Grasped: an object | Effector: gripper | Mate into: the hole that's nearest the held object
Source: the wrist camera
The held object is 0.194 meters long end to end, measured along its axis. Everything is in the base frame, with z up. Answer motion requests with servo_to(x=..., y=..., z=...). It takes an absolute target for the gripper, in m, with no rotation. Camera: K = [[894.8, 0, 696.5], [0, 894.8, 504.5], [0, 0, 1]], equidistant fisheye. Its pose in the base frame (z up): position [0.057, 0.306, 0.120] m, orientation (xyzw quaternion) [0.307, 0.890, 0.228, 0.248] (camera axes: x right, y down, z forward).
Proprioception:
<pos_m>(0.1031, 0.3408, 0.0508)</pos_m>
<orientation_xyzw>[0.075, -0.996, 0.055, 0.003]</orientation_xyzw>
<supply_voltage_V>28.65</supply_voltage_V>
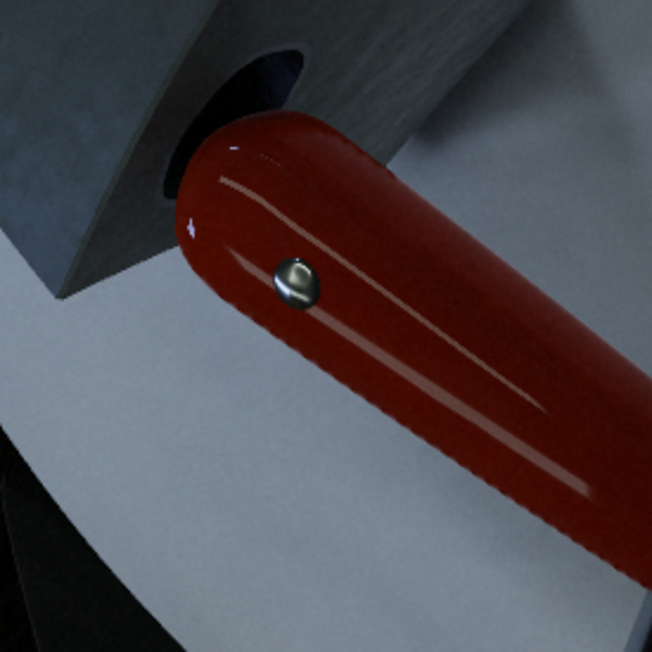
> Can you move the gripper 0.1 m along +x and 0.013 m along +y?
servo_to(x=0.2031, y=0.3538, z=0.0508)
